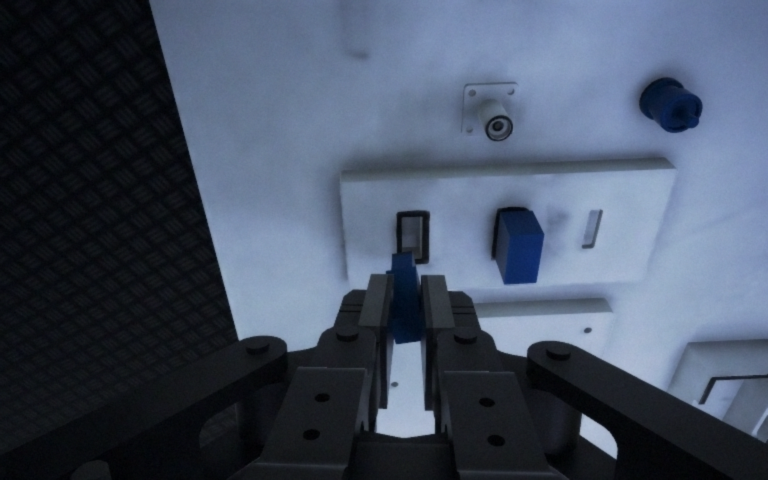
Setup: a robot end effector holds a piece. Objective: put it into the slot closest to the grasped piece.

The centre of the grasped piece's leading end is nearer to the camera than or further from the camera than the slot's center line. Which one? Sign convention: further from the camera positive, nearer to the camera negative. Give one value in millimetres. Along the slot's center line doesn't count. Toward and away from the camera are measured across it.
-3
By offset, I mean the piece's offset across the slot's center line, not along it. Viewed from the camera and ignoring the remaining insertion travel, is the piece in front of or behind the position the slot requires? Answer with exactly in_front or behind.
in_front
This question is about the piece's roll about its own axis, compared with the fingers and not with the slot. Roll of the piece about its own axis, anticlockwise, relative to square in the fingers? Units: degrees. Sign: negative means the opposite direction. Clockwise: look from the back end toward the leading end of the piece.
12
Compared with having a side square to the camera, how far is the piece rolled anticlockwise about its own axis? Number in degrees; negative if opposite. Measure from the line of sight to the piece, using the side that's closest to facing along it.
12
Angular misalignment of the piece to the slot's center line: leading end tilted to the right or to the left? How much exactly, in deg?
4 deg right
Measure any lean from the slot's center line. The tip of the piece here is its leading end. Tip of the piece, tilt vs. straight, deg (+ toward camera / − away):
-2°
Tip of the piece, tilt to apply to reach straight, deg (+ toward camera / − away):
2°
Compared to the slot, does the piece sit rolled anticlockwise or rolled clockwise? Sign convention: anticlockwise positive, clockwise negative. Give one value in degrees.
11
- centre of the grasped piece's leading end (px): [407, 274]
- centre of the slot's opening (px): [412, 239]
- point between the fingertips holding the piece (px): [407, 314]
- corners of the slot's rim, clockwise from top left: [401, 217], [422, 216], [422, 260], [401, 260]
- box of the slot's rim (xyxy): [401, 216, 422, 260]
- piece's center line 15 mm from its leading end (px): [407, 305]
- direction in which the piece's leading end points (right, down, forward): [0.04, -0.56, 0.83]
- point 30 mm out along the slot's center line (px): [419, 293]
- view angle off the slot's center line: 35 deg
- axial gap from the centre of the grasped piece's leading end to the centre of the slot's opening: 24 mm
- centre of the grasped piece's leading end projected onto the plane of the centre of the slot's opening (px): [403, 232]
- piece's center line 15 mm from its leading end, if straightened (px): [411, 306]
